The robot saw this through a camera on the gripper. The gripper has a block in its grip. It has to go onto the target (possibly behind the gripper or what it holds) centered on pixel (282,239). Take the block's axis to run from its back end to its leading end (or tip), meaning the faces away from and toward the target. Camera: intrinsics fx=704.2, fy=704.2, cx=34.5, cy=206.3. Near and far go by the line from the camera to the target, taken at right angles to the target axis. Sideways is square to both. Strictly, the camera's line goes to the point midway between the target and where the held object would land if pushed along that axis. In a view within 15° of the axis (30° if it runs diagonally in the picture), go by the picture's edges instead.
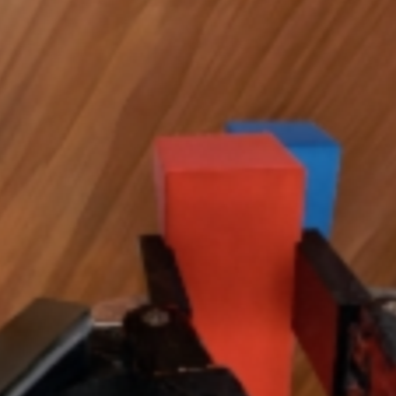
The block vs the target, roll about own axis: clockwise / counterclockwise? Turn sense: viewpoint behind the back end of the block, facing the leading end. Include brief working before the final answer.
Across its leading end, its midline runs from (153, 245) to (266, 242)
Matched to the target, that would run from (153, 244) to (266, 244)
So it's rolled about 2° counterclockwise
Final answer: counterclockwise

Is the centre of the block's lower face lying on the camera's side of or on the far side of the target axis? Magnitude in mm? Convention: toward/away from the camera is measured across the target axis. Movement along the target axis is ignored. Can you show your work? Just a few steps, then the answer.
Leading end at (209, 244), target at (282, 239)
Gap along the axis ≈ 30.6 mm
Pushed straight on, it lands at (193, 204)
Its miss has a component of 70.4 px towards the camera
Scale that way ≈ 3.02 px/mm
Offset = 70.4 / 3.02 = 23.3 mm
Final answer: camera's side, 23.3 mm

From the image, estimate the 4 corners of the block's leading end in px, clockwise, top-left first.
(152, 135), (272, 130), (260, 342), (153, 344)

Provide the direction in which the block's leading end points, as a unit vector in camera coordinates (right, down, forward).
[0.06, -0.35, 0.93]

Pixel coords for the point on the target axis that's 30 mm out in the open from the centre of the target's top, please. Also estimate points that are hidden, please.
(311, 283)
